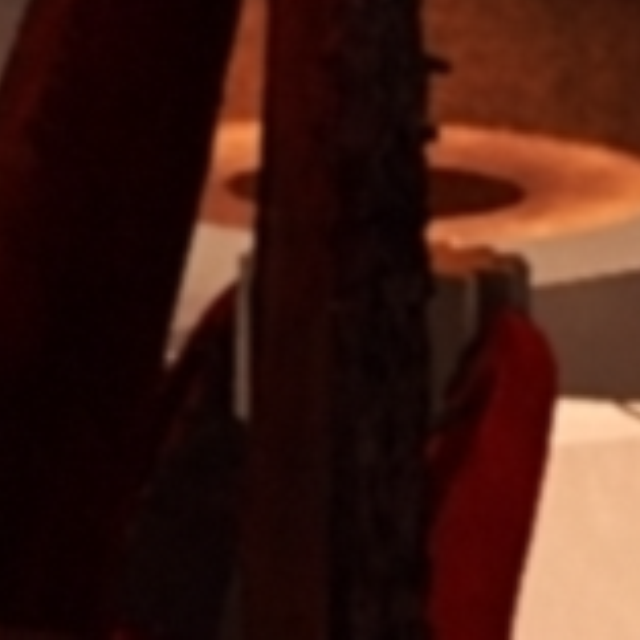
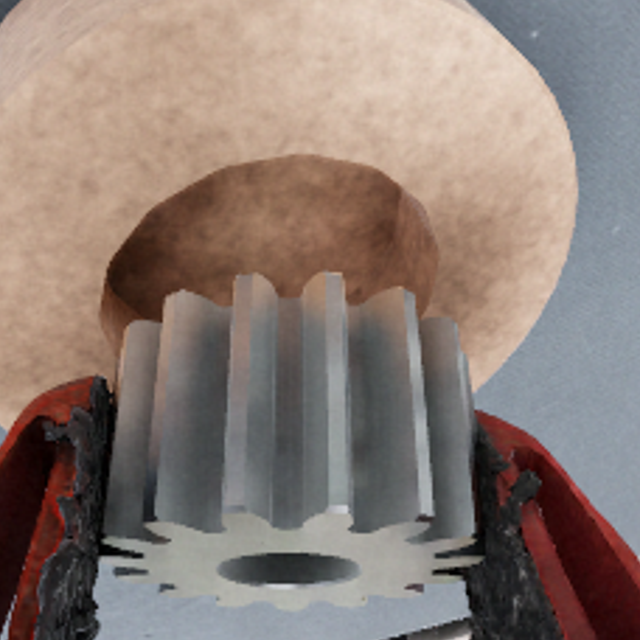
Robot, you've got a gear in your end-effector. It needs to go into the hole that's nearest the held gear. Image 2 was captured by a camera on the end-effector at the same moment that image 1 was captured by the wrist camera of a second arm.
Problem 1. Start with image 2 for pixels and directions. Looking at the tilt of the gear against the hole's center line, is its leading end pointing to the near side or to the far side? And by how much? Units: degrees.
Near side, 10°

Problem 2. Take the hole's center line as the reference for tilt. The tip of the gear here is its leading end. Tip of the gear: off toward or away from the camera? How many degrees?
Toward, 10°

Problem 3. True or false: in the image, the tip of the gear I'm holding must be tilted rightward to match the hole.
False

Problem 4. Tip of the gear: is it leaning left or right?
Right.

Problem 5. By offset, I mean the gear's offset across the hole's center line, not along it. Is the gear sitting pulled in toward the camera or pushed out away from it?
Pushed out away from the camera, 2.4 mm.
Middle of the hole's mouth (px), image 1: [375, 193]
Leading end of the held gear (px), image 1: [385, 257]
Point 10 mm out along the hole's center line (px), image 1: [372, 257]
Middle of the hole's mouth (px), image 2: [274, 301]
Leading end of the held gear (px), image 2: [292, 369]
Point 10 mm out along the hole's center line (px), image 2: [292, 358]
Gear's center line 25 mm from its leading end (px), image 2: [289, 568]
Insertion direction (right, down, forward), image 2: [-0.16, -0.55, 0.82]
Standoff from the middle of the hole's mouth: 9.6 mm
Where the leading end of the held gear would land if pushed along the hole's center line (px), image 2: [275, 315]
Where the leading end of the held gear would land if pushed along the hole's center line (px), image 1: [387, 195]

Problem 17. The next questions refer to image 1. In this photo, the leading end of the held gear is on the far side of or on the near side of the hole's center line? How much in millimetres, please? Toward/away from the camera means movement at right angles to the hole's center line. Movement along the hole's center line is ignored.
Far side, 1.6 mm

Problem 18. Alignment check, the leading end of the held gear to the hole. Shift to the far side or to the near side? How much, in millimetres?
Near side, 1.6 mm
